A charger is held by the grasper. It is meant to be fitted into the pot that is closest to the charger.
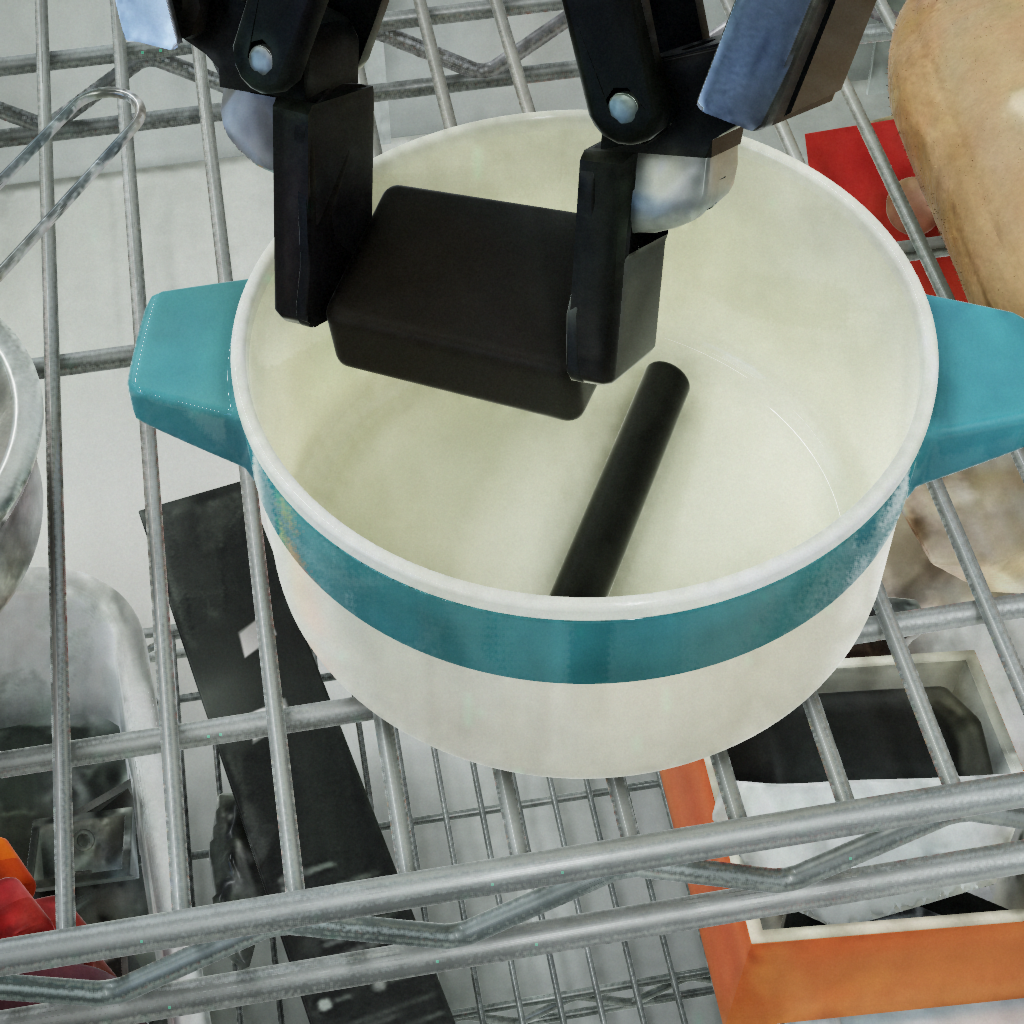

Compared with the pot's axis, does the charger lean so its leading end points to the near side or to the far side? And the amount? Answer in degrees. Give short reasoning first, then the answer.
Leading end at (487, 326)
10 mm back along its center line: (481, 284)
If it were straight, that would be at (486, 283)
The difference has a component of 0.7 px to the near side
At about 4.03 px/mm, that's 0.7 / 4.03 = 0.2 mm
Its rear end leans asin(0.2 / 10) = 1° that way, so its leading end points to the far side
Answer: far side, 1°

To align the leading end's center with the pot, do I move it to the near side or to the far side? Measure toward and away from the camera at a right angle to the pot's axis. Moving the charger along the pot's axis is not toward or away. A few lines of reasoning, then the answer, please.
Leading end at (487, 326), pot at (585, 328)
Gap along the axis ≈ 4.5 mm
Pushed straight in, it lands at (488, 344)
Its miss has a component of 15.7 px to the near side
Scale that way ≈ 3.98 px/mm
Offset = 15.7 / 3.98 = 3.9 mm
Answer: far side

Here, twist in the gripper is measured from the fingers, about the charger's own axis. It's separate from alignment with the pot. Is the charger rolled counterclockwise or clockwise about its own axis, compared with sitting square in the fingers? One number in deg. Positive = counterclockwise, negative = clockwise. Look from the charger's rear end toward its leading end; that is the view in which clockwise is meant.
1
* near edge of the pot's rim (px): (592, 597)
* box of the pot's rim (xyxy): [245, 117, 924, 593]
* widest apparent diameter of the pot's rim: 679 px
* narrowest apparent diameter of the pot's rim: 474 px
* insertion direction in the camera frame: [0.01, 0.65, 0.76]
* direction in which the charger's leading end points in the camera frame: [0.10, 0.63, 0.77]
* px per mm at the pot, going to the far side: 4.0
